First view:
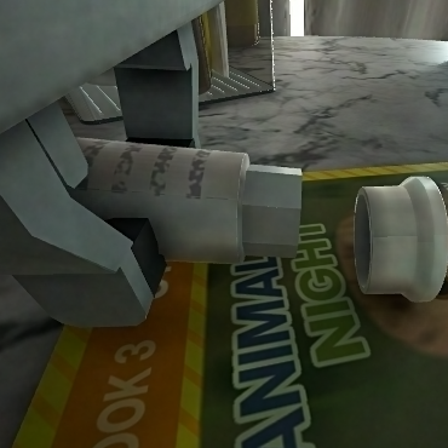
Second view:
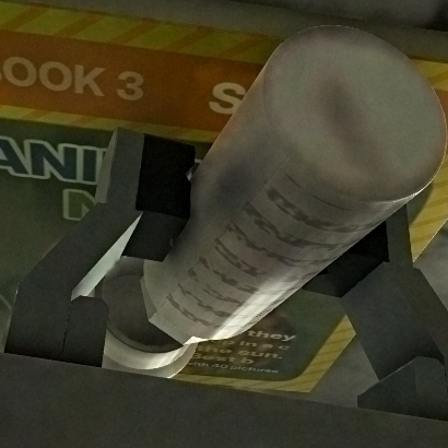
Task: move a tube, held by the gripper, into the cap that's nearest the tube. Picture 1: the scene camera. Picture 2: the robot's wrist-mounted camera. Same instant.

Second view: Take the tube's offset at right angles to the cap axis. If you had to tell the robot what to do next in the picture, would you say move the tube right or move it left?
I'd say move it left.
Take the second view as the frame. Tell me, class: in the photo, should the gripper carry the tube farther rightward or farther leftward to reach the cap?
It should carry it farther leftward.
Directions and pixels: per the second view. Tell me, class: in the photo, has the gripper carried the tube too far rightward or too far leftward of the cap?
It has carried it too far rightward.
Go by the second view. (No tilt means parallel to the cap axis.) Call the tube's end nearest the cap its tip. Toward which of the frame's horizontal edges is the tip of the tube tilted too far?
Toward the top edge
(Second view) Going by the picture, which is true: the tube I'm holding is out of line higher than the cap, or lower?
lower
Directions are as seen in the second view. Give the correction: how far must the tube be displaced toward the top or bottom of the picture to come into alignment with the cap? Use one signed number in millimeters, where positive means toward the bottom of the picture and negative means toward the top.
-6.0 mm
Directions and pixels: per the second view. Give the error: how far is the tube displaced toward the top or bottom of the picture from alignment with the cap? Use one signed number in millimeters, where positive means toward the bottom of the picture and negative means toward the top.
+6.0 mm
